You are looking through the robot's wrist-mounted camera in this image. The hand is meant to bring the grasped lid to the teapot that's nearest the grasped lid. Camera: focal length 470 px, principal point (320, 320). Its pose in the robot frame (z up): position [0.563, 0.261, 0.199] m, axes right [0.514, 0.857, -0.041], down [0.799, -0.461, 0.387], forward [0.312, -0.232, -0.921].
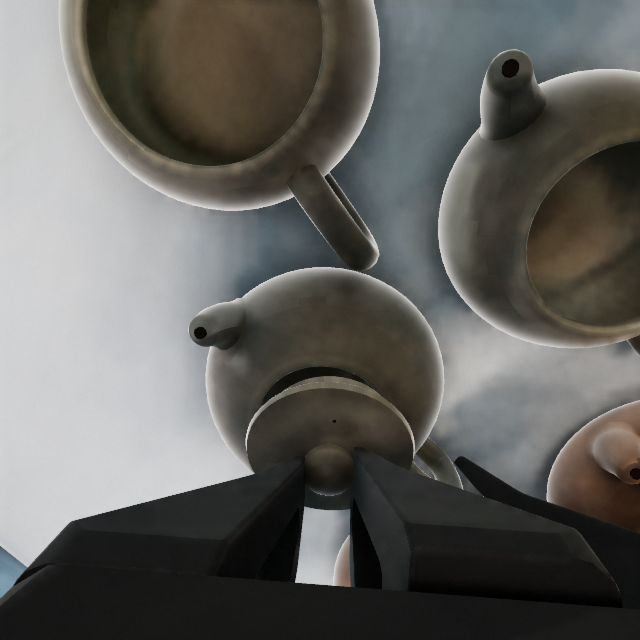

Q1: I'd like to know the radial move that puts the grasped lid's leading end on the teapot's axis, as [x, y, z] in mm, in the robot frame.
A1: [3.3, -5.1, 0.0]
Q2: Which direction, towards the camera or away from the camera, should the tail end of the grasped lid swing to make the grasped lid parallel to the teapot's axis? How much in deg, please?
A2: towards, 6.8°
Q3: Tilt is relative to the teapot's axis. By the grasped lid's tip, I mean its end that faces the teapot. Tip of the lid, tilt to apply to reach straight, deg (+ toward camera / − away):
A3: -6.8°
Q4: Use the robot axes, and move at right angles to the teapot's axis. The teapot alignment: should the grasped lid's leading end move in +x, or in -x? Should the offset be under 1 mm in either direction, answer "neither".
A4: +x
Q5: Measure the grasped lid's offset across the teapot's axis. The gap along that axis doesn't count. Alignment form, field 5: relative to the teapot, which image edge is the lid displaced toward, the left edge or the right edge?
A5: Right edge
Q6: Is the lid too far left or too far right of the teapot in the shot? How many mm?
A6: Right, 2 mm
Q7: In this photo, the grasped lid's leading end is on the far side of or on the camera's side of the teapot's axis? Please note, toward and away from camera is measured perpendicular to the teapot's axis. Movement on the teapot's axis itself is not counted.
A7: camera's side
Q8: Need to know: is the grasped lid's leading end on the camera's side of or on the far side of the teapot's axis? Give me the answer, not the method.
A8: camera's side
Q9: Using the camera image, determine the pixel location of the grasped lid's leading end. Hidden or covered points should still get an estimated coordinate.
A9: (330, 426)
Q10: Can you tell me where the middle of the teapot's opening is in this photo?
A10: (322, 425)
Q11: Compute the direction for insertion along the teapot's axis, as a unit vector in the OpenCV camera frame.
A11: [0.04, -0.39, 0.92]
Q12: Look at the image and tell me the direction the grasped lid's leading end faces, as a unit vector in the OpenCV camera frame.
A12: [0.05, -0.49, 0.87]
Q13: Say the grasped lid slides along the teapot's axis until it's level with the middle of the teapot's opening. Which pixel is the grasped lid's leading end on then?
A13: (331, 410)
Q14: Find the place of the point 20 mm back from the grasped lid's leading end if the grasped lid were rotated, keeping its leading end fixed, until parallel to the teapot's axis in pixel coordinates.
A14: (328, 475)
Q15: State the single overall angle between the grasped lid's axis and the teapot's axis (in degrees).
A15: 6.8°
